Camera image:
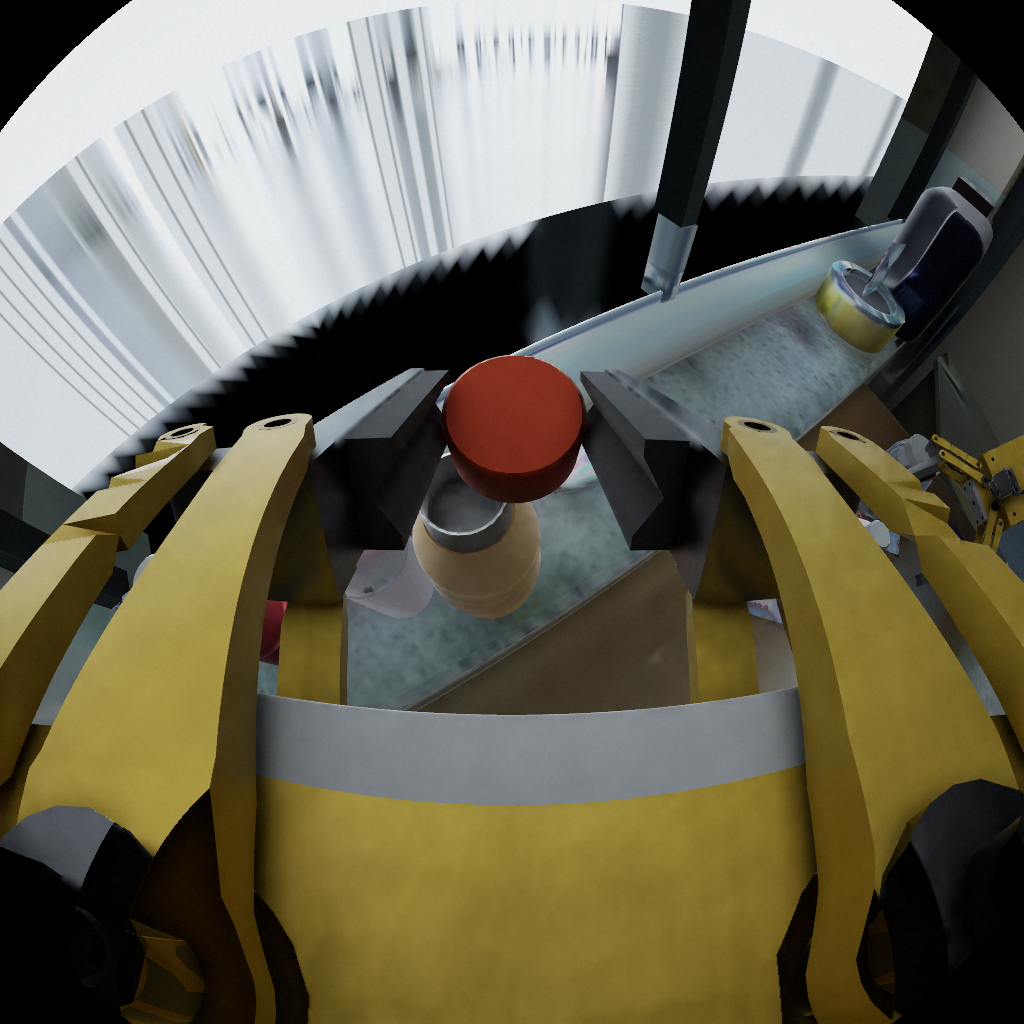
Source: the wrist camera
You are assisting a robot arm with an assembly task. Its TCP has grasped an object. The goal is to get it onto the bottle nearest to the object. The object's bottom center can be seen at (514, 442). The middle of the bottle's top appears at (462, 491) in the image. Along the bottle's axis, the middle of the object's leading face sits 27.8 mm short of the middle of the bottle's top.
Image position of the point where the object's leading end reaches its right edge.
(577, 432)

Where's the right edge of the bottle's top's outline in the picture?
(510, 483)

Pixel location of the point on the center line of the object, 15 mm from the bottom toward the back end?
(514, 418)

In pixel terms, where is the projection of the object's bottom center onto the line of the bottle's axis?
(450, 453)

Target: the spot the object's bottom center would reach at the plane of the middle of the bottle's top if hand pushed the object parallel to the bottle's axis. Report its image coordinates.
(516, 481)

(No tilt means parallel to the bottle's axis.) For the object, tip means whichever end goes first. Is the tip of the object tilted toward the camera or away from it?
away

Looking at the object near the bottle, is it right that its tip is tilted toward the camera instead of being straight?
No
